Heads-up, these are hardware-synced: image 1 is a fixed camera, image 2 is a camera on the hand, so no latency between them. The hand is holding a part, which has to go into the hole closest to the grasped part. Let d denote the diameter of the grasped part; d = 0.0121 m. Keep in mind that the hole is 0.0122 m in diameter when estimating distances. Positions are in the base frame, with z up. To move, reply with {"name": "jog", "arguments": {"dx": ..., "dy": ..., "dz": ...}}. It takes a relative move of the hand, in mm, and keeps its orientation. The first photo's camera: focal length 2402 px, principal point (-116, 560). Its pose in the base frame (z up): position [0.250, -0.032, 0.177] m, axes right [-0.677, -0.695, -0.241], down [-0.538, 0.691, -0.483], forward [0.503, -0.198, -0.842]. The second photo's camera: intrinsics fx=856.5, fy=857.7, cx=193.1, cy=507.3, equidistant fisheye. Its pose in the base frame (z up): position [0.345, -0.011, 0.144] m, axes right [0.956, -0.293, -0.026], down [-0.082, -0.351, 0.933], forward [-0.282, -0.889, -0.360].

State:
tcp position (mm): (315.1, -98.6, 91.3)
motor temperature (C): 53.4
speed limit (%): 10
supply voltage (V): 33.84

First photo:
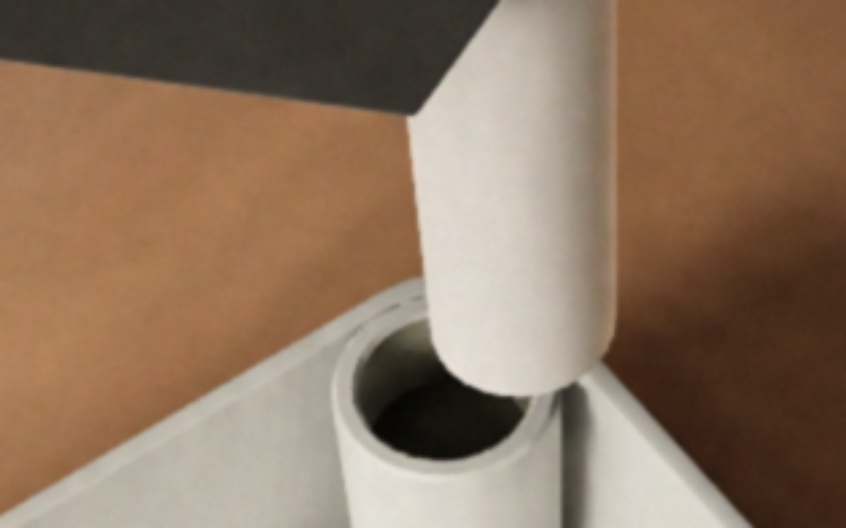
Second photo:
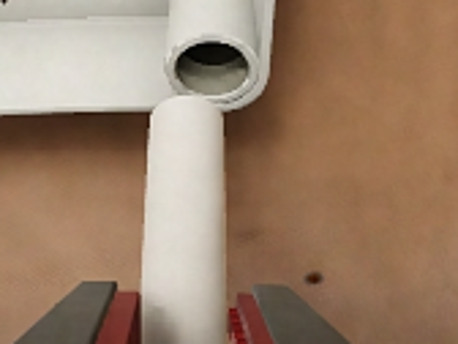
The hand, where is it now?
(315.1, -98.6, 91.3)
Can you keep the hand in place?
{"name": "jog", "arguments": {"dx": 0.0, "dy": 0.0, "dz": 0.0}}
